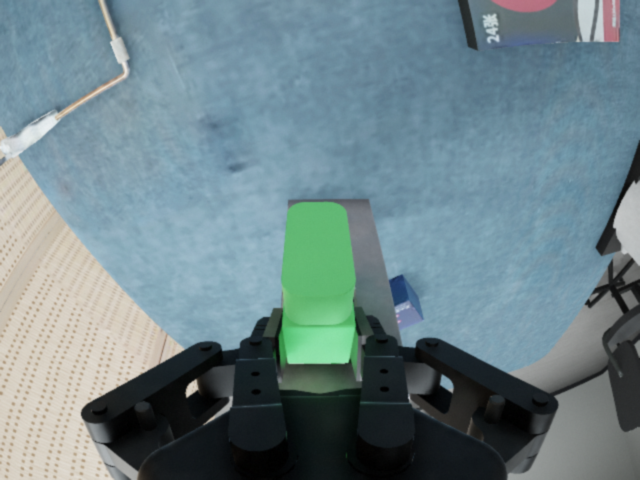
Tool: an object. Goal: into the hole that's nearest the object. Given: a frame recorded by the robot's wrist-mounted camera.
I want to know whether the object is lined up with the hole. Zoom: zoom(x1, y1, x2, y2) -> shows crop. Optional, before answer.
zoom(170, 160, 420, 410)
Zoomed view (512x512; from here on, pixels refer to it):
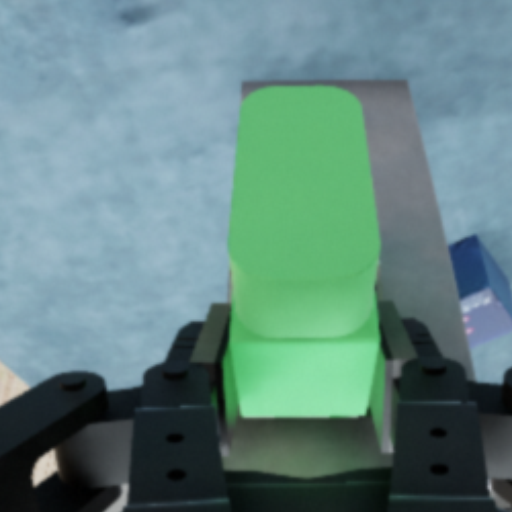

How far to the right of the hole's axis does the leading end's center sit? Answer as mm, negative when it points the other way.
-7.8

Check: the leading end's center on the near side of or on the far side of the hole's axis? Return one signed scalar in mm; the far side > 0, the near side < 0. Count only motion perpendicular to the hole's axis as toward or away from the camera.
-3.5

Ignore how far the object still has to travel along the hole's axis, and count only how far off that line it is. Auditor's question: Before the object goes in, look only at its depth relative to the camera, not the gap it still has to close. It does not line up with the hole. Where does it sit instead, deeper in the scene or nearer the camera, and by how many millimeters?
Nearer the camera, 3.5 mm

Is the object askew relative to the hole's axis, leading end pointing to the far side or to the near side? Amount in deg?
Near side, 1.3°

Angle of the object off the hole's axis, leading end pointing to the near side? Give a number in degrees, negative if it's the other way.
+1.3

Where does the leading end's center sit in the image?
(302, 316)

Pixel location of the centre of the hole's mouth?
(330, 315)

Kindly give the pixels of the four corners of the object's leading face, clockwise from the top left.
(249, 231), (351, 231), (367, 417), (241, 418)

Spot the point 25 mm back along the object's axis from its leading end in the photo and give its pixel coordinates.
(303, 258)

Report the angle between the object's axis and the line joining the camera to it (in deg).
34.4°

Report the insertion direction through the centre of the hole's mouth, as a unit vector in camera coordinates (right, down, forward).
[-0.01, 0.73, 0.69]

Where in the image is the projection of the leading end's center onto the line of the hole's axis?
(330, 306)

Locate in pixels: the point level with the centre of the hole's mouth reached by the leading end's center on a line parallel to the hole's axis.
(302, 325)
